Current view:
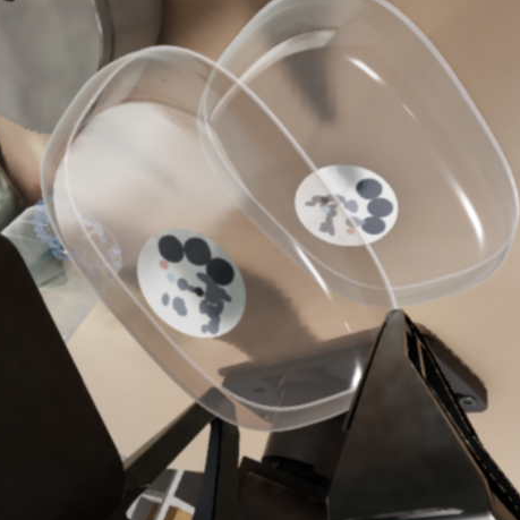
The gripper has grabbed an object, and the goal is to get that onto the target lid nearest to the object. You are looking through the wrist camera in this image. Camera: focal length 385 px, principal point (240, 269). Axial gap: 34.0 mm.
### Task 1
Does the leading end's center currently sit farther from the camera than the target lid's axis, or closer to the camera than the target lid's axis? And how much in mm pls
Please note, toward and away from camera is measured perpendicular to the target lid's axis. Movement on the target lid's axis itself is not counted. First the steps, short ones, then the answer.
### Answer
Leading end at (218, 258), target lid at (343, 209)
Gap along the axis ≈ 34.0 mm
Pushed straight on, it lands at (249, 200)
Its miss has a component of 27.5 px farther from the camera
Scale that way ≈ 1.95 px/mm
Offset = 27.5 / 1.95 = 14.1 mm
=> 14.1 mm farther
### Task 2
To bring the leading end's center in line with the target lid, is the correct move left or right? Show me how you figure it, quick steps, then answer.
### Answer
Leading end at (218, 258), target lid at (343, 209)
Gap along the axis ≈ 34.0 mm
Pushed straight on, it lands at (249, 200)
Its miss has a component of 89.8 px left
Scale that way ≈ 2.53 px/mm
Offset = 89.8 / 2.53 = 35.5 mm
=> right
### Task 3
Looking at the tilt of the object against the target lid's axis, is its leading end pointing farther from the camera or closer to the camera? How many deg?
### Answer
20° farther
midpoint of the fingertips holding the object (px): (295, 369)
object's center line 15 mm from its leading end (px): (199, 276)
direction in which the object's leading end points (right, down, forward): [0.37, -0.42, 0.83]
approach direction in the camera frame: [0.35, -0.72, 0.61]
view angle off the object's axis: 35°
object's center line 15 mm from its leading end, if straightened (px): (201, 289)
